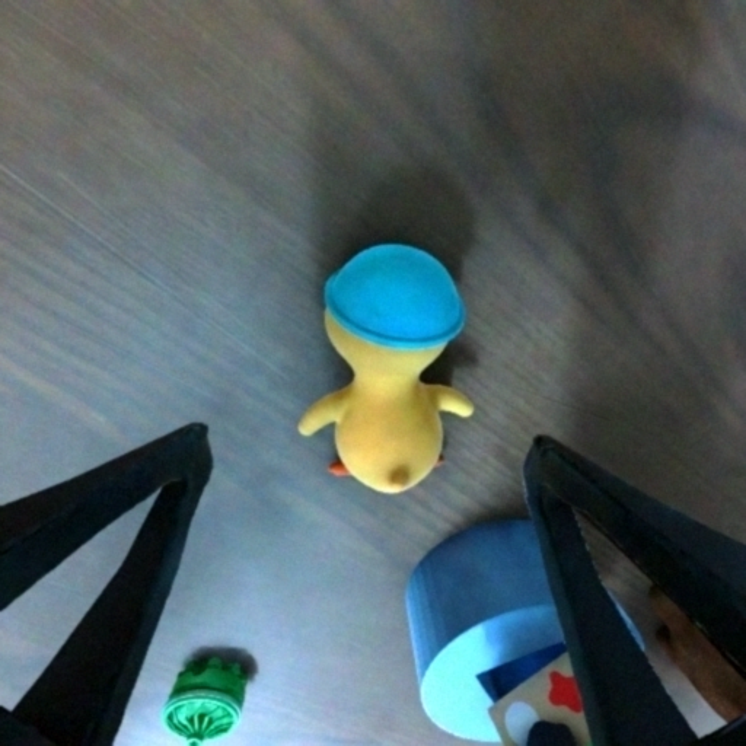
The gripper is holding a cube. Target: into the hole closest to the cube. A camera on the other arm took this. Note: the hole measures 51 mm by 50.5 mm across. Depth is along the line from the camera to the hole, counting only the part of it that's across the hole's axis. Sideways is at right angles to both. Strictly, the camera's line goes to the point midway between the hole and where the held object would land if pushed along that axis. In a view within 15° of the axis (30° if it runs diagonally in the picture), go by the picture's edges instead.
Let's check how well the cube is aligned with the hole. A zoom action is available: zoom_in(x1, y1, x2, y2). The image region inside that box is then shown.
zoom_in(400, 516, 630, 746)
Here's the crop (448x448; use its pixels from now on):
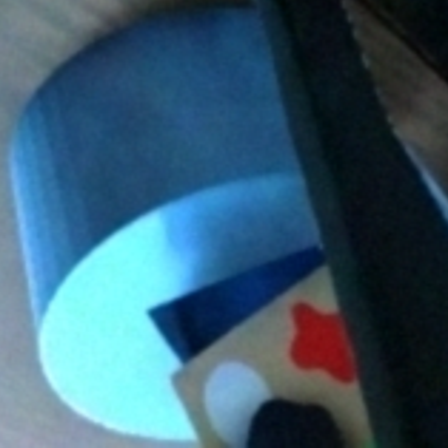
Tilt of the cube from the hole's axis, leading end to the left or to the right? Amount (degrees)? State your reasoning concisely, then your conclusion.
Leading end at (270, 359)
10 mm back along its center line: (298, 403)
If it were straight, that would be at (290, 407)
The difference has a component of 8.9 px to the right
At about 3.97 px/mm, that's 8.9 / 3.97 = 2.2 mm
Its rear end leans asin(2.2 / 10) = 13° that way, so its leading end points to the left
Final answer: left, 13°
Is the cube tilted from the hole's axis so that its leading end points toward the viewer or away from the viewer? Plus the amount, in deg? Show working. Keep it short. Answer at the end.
If it were straight, the cube would be seen about 68° from end-on
It's seen about 68° from end-on
Its rear end leans 68 - 68 = 0°
Final answer: 0°
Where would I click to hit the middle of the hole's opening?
(259, 323)
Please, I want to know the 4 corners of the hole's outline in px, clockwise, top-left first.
(142, 309), (323, 241), (368, 336), (203, 395)
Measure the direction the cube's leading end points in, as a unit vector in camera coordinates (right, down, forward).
[-0.27, -0.27, 0.92]
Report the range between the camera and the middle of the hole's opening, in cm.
26.8 cm
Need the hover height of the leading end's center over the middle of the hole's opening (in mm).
7.7 mm
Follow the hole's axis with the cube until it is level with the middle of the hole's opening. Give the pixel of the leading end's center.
(256, 325)
